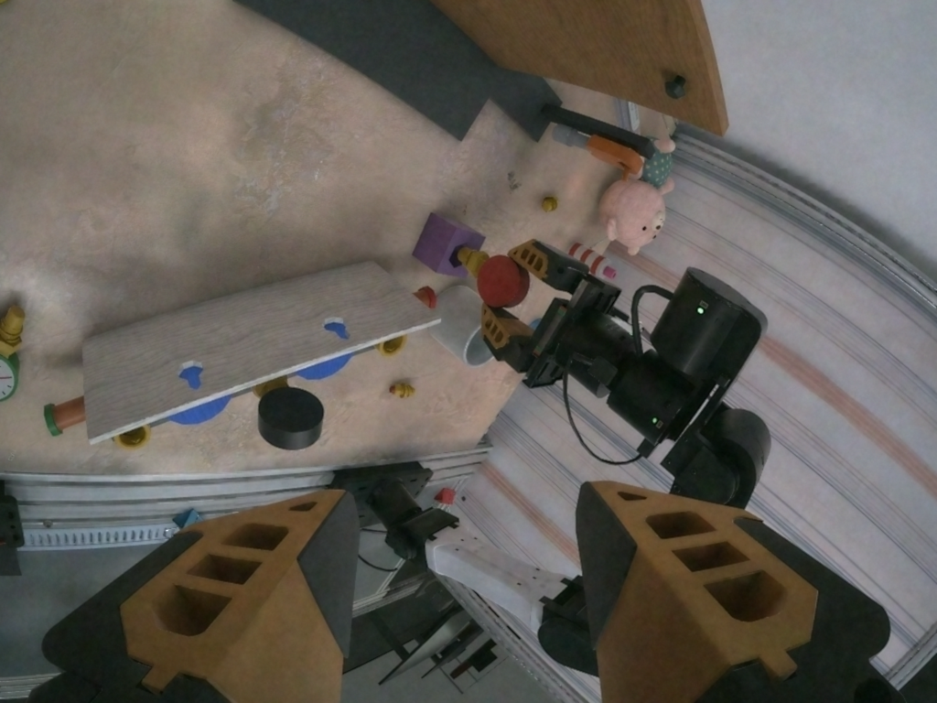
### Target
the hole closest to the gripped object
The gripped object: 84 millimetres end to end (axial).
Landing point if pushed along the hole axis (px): [461, 252]
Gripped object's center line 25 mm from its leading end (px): [478, 264]
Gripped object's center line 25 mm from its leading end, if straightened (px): [479, 264]
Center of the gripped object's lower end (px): [462, 253]
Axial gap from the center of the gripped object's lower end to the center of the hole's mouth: 1.8 mm
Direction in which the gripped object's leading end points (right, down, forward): [-0.64, -0.57, 0.51]
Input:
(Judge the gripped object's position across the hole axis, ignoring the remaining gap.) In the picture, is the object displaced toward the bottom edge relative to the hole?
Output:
No
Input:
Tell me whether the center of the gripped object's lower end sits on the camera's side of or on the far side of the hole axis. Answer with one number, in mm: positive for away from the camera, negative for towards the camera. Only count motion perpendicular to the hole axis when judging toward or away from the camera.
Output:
-1.0
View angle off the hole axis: 50°
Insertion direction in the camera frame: [-0.64, -0.56, 0.52]
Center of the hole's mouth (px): [460, 255]
